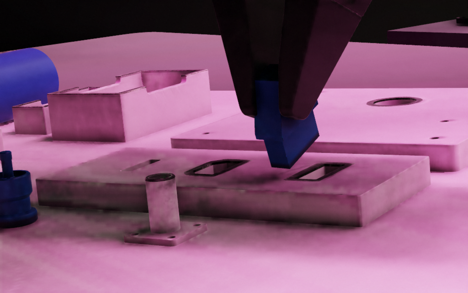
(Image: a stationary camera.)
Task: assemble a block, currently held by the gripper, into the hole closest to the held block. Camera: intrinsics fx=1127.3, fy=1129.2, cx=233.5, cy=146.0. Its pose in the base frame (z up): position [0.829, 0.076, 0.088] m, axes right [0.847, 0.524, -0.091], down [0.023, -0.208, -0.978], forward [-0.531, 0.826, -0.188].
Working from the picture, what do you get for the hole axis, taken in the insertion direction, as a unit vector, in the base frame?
[0.00, 0.00, -1.00]
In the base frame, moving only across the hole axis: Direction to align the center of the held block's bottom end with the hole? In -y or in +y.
+y
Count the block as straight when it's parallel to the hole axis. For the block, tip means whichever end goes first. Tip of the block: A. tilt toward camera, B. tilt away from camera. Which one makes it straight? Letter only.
A
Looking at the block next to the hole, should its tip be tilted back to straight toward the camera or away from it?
Its tip should be tilted back toward the camera.
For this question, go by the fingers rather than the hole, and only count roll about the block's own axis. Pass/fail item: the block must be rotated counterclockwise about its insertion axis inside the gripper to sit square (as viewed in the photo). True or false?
True
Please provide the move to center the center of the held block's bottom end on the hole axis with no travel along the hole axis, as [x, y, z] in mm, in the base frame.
[5.6, 3.8, 0.0]
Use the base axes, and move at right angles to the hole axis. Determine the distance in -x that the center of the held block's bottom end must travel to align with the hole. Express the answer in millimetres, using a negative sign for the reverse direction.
-5.6
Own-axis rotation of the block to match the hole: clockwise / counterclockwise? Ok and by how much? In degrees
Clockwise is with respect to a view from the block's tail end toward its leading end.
4° counterclockwise
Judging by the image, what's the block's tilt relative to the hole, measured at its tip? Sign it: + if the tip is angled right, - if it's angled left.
9°
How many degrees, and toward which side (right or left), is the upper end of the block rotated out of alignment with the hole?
9° to the left
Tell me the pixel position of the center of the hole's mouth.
(320, 171)
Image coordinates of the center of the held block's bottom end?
(295, 151)
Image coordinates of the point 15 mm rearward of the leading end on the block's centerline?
(283, 107)
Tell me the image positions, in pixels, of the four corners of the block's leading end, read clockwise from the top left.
(301, 134), (319, 135), (289, 169), (271, 167)
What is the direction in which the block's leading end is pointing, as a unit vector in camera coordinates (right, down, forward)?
[0.25, 0.85, 0.47]
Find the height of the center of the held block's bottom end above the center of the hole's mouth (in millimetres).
6.8
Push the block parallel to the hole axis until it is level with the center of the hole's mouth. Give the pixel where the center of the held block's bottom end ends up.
(297, 173)
